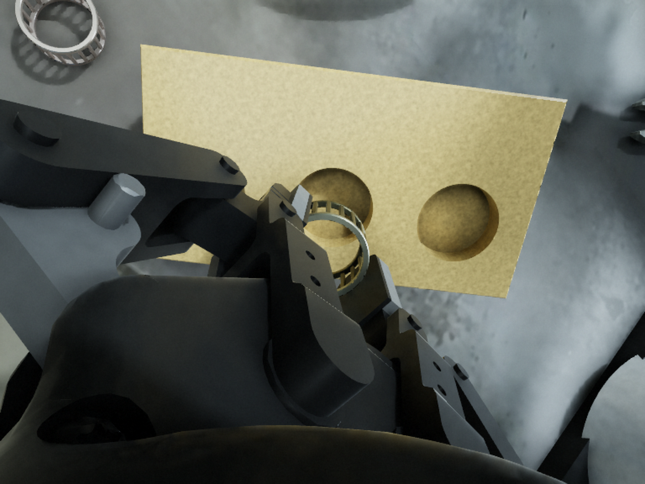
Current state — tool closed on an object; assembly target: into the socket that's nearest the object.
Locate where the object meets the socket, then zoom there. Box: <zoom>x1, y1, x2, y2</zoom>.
<zoom>200, 80, 410, 290</zoom>
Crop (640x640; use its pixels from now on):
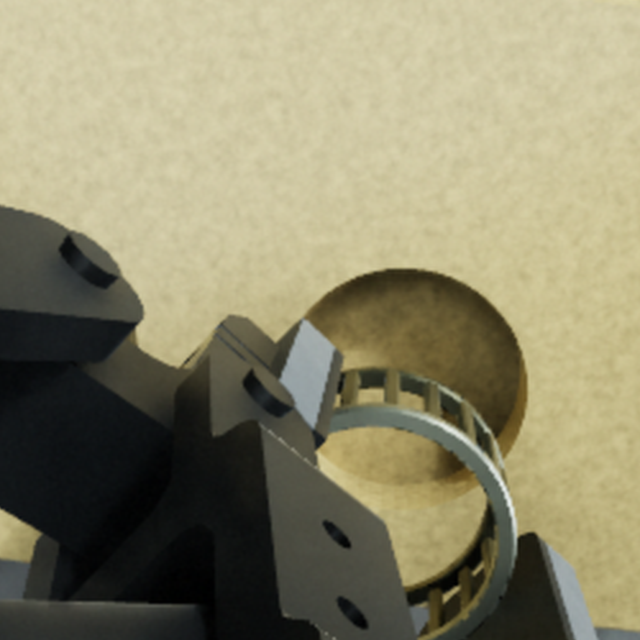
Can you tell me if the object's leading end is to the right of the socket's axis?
No
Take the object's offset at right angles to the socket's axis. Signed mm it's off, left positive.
3.4 mm
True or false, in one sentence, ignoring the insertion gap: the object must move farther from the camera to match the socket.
False, it must not move farther from the camera.
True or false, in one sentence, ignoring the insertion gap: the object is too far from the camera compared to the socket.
True, it is too far from the camera.
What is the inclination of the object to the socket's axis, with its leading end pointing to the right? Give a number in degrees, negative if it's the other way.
0.7
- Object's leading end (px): x=377, y=489
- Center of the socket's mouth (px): x=402, y=393
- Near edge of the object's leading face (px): x=377, y=365
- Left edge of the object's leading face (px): x=250, y=488
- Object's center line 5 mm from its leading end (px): x=376, y=503
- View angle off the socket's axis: 15.2 degrees
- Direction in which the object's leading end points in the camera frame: [0.03, -0.36, 0.93]
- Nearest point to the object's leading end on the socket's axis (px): x=403, y=427
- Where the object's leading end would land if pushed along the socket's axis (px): x=378, y=451
